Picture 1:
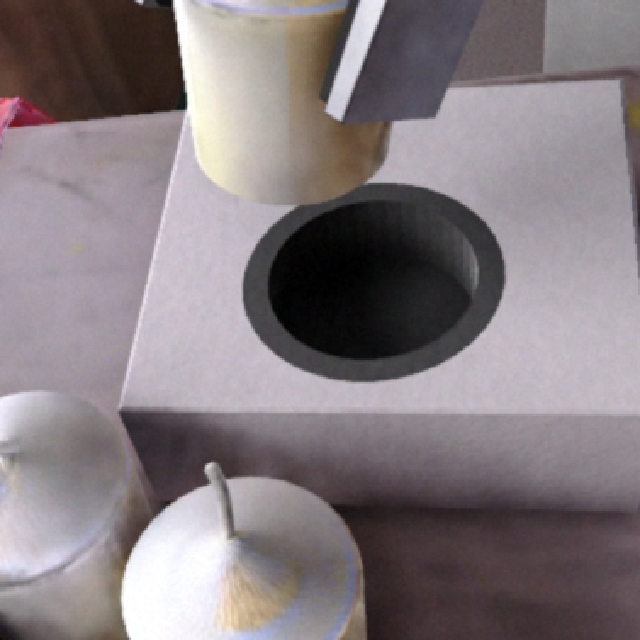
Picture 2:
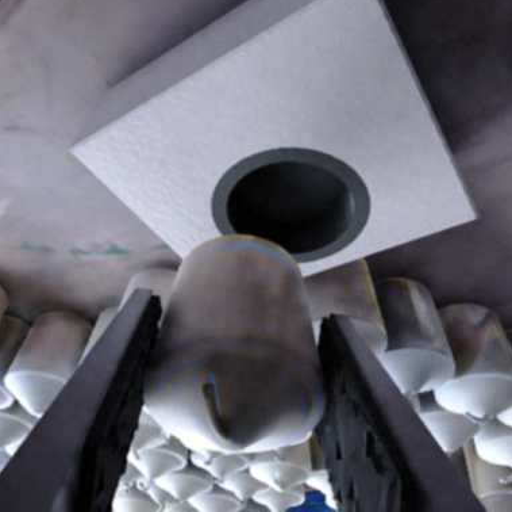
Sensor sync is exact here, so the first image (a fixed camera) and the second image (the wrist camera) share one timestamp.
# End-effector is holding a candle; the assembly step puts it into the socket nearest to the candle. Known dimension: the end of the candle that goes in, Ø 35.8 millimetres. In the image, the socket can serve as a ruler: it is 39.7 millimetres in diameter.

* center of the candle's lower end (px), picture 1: (291, 151)
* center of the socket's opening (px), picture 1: (371, 275)
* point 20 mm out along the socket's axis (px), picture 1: (362, 201)
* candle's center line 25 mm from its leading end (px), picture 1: (288, 25)
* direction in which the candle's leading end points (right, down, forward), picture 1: [0.05, 0.68, 0.73]
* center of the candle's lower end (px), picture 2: (240, 279)
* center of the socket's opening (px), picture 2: (289, 211)
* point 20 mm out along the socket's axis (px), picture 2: (290, 260)
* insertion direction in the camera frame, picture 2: [0.08, -0.65, 0.76]
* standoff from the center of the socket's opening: 27 mm
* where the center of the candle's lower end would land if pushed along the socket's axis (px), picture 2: (245, 213)
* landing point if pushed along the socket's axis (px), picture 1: (310, 252)

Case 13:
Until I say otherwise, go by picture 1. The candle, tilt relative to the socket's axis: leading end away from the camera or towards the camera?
towards

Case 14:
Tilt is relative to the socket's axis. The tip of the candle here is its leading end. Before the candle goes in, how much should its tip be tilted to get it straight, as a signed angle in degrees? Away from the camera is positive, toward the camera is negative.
+5°

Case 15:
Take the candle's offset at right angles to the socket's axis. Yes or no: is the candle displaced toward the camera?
No

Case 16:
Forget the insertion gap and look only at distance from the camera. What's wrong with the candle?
Too far from the camera.

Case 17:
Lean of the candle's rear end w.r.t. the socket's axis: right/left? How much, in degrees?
right, 7 degrees

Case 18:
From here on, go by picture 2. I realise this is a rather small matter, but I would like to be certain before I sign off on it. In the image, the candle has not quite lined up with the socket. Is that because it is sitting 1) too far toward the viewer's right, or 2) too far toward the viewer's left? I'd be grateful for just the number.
2

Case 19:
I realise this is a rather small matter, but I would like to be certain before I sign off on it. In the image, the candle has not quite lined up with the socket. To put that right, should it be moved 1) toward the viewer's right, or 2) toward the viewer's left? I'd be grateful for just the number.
1
